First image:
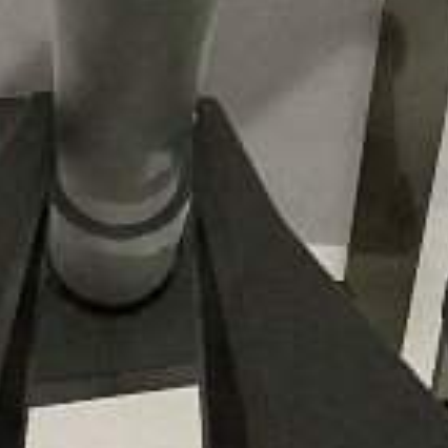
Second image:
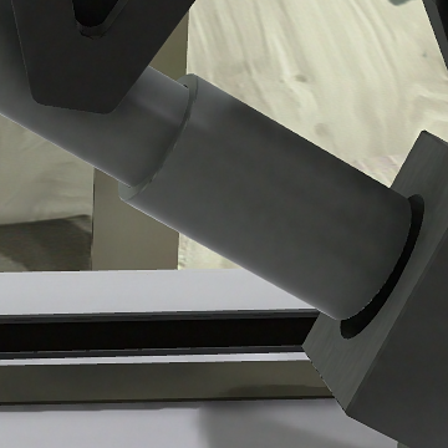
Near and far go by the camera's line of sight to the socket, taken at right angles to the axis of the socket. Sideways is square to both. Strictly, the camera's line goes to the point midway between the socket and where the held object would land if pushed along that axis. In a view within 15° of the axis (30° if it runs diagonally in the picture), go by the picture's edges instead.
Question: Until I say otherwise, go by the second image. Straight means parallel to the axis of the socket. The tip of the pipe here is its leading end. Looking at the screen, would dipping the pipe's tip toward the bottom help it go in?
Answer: No

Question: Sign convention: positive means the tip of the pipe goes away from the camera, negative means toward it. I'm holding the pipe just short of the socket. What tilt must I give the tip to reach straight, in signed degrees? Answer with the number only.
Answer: -7

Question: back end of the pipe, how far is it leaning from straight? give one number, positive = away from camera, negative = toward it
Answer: -7°

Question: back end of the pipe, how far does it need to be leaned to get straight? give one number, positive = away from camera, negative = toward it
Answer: +7°
